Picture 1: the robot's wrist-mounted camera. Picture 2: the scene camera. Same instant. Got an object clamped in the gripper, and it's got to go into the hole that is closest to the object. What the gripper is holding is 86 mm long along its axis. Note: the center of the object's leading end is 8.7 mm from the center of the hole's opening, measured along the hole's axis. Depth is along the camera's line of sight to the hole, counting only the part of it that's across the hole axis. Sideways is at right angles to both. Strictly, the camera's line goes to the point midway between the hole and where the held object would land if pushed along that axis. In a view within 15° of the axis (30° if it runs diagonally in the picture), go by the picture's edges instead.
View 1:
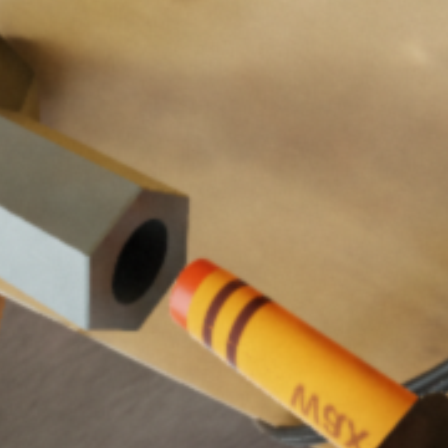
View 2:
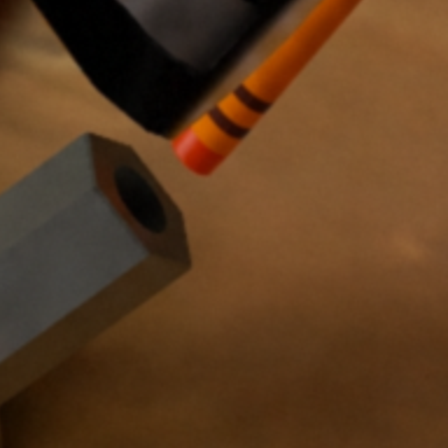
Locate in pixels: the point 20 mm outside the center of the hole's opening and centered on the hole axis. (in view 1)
(261, 328)

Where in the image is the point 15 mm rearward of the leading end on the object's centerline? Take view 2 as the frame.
(261, 73)

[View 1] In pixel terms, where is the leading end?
(188, 288)

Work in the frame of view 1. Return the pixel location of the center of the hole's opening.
(140, 261)

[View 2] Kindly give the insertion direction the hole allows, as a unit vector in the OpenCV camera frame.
[-0.76, 0.56, 0.33]

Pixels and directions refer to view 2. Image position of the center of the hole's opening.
(140, 199)

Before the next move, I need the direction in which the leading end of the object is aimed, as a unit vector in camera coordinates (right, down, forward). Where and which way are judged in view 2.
[-0.60, 0.71, 0.37]

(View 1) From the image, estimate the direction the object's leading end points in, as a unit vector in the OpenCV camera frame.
[-0.63, -0.22, 0.74]

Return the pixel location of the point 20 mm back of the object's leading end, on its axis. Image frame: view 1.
(295, 363)

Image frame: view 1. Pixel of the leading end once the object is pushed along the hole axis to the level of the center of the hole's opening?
(138, 260)

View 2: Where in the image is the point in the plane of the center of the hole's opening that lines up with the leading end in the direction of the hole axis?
(137, 195)

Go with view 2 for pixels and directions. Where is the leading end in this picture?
(189, 157)

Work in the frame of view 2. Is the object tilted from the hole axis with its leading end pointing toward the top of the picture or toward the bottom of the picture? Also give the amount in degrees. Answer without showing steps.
13 degrees down

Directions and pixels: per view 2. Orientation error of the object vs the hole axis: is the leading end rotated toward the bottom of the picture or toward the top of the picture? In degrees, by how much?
13 degrees down

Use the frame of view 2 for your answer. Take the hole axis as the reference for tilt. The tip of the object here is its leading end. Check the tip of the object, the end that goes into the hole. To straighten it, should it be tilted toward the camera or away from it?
Toward the camera

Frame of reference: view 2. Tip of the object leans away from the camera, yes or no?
Yes

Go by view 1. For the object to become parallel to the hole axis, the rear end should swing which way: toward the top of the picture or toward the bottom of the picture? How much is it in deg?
5 degrees up

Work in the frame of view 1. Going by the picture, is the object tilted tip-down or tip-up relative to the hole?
tip-up
